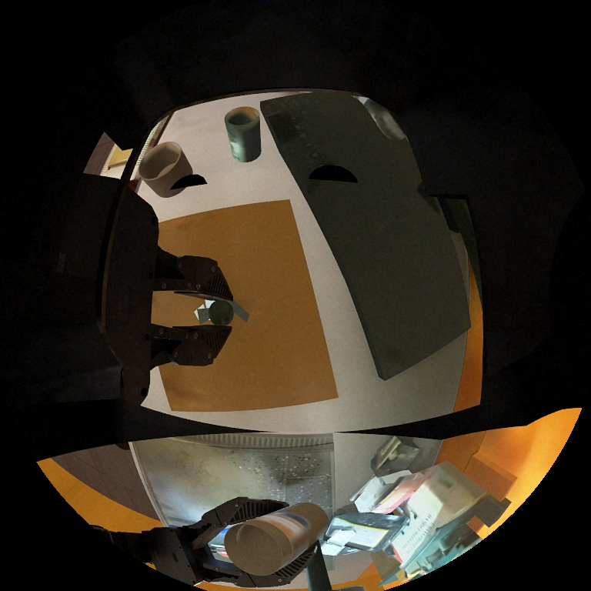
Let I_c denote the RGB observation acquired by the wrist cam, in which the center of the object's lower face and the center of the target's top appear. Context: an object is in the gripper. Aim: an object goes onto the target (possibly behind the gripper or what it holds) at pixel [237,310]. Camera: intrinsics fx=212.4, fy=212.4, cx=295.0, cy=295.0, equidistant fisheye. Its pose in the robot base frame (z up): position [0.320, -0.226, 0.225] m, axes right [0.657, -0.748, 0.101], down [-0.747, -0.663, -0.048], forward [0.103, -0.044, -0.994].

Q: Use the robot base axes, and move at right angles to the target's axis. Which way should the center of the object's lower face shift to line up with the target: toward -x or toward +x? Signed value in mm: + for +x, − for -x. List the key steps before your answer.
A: Move to the right ≈ 14.4 mm, along [0.66, -0.75, 0.00]
Move toward the bottom of the picture ≈ -2.9 mm, along [-0.75, -0.66, 0.00]
x: 14.4 × 0.66 + -2.9 × -0.75 = 11.7 mm
Answer: 11.7
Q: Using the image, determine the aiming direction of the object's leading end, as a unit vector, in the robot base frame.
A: [0.21, -0.15, -0.96]
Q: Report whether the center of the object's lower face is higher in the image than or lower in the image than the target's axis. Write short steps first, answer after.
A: Leading end at [222, 312], target at [237, 310]
Gap along the axis ≈ 7.8 mm
Pushed straight on, it lands at [224, 312]
Its miss has a component of 2.8 px toward the bottom of the picture
Scale that way ≈ 0.96 px/mm
Offset = 2.8 / 0.96 = 2.9 mm
Answer: Lower
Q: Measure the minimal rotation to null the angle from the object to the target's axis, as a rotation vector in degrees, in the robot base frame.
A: [9, 12, 0]
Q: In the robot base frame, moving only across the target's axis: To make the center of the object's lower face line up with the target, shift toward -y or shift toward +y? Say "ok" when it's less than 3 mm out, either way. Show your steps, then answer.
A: Move to the right ≈ 14.4 mm, along [0.66, -0.75, 0.00]
Move toward the bottom of the picture ≈ -2.9 mm, along [-0.75, -0.66, 0.00]
y: 14.4 × -0.75 + -2.9 × -0.66 = -8.9 mm
Answer: -y
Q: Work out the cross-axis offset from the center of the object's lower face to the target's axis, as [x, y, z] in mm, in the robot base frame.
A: [11.6, -8.9, 0.0]
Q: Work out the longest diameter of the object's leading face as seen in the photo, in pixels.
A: 26 px
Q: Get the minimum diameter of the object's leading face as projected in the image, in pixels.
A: 22 px
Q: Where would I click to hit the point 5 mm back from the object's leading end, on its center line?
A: [220, 313]
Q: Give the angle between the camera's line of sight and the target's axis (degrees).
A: 10°
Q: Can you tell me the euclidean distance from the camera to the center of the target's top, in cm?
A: 22.3 cm
